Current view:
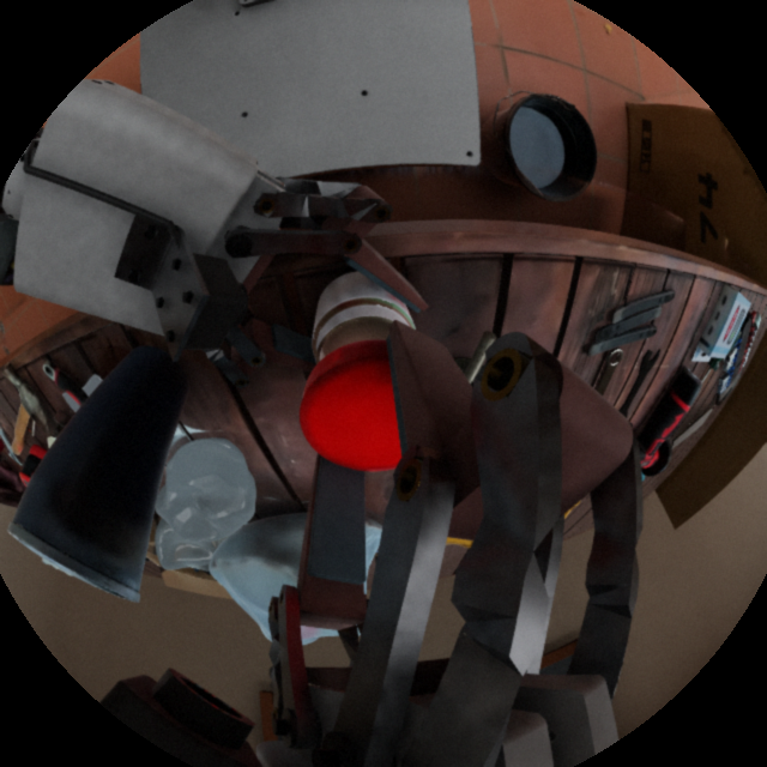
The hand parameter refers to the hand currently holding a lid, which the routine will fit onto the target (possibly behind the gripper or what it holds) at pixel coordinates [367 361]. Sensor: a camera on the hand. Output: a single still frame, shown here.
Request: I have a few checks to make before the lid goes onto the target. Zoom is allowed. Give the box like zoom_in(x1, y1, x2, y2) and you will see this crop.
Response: zoom_in(240, 260, 480, 500)
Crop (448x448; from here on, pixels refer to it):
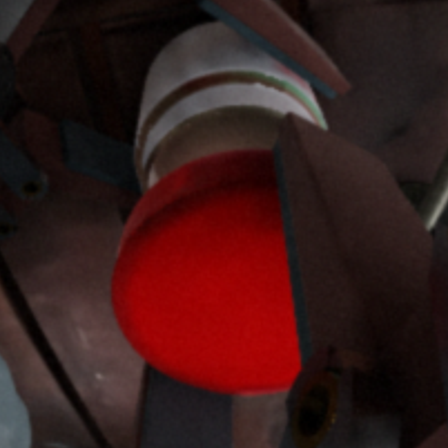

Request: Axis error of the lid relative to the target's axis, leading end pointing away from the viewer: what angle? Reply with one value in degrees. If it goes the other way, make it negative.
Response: 6

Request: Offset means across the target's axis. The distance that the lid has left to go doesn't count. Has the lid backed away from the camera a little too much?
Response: No

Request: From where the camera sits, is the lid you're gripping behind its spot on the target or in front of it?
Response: In front
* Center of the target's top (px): (237, 190)
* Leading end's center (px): (250, 267)
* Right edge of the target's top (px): (331, 177)
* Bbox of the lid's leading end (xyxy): [119, 148, 378, 356]
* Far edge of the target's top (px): (246, 259)
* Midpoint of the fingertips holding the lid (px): (248, 262)
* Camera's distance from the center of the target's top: 14.6 cm
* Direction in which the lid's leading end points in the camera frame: [-0.07, -0.56, 0.83]
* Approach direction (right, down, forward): [-0.12, -0.64, 0.76]
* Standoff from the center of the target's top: 34 mm
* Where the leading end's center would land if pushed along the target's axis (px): (237, 176)
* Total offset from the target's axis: 4 mm
